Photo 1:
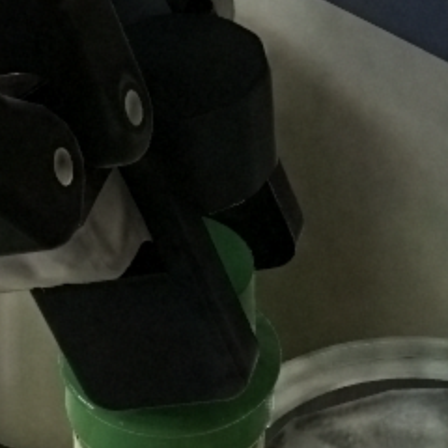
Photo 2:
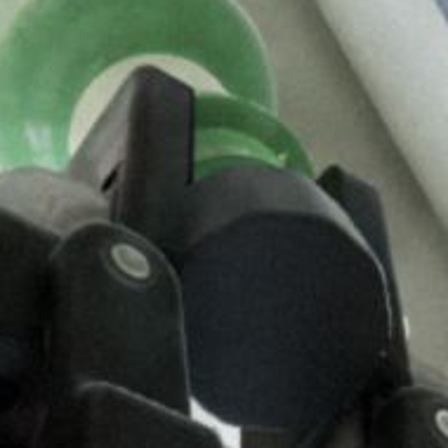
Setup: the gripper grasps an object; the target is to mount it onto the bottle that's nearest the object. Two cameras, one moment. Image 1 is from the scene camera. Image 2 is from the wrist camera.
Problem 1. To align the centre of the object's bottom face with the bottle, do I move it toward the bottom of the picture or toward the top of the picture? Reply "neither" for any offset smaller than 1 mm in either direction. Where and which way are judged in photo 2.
Down
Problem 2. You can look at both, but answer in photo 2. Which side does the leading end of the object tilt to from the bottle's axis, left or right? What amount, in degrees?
Right, 3 degrees
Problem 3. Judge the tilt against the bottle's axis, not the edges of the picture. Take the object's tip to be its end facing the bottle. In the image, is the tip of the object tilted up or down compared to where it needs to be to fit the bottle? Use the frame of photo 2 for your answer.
up
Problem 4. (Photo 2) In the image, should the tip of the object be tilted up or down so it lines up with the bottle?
down
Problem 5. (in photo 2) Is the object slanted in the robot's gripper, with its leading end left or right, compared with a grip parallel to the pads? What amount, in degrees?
Right, 1 degree
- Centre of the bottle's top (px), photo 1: (172, 262)
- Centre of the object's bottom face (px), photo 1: (183, 163)
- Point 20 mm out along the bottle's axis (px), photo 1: (173, 134)
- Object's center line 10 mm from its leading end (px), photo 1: (175, 96)
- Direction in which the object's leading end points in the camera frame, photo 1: [-0.01, 0.78, 0.62]
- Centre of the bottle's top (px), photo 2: (231, 243)
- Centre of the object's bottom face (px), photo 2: (249, 267)
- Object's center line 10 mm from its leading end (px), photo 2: (266, 305)
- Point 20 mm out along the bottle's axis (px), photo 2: (270, 296)
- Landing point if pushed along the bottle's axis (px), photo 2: (223, 230)
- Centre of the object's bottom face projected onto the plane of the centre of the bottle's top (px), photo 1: (182, 256)
